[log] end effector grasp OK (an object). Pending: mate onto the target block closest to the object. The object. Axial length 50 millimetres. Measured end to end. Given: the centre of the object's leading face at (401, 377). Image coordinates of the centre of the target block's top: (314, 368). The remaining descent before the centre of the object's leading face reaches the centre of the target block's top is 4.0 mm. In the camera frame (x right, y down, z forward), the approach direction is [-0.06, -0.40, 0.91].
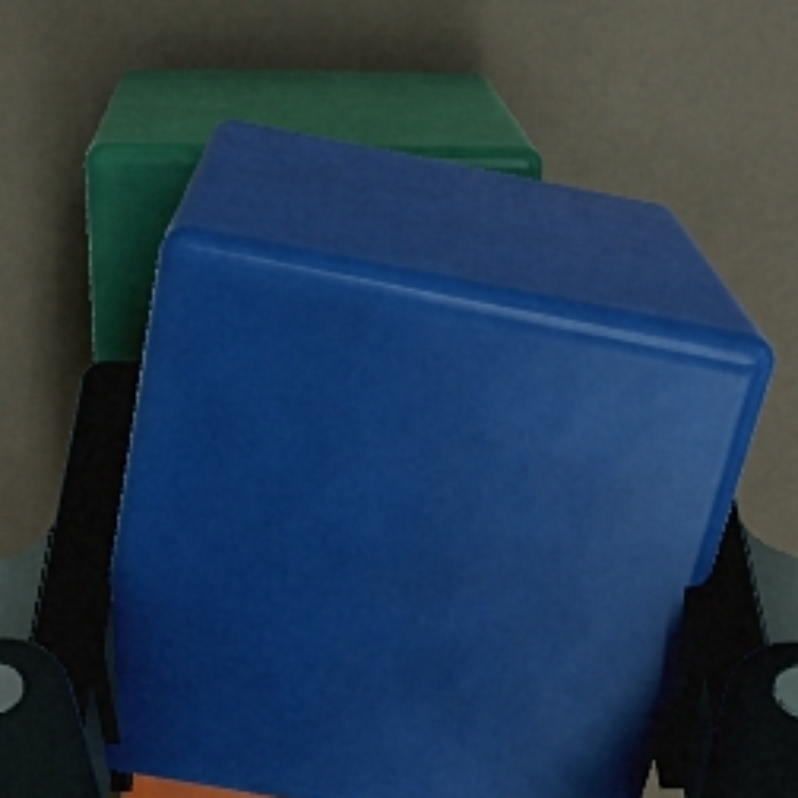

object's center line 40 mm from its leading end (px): (410, 525)
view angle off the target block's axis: 20.0 deg
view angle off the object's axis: 19.1 deg
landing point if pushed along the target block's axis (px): (399, 365)
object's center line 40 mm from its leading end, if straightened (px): (436, 533)
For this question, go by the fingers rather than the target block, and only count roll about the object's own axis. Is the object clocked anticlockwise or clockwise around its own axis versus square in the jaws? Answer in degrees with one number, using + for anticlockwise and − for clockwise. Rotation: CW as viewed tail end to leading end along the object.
-11.2
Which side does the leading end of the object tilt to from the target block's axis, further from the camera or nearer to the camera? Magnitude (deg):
further, 1.7 deg
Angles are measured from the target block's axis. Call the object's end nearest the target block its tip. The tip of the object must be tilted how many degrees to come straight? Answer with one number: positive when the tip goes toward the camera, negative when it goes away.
+1.7°
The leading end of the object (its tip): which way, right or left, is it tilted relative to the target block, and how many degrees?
Right, 3.1°
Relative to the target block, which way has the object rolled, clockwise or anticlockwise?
clockwise
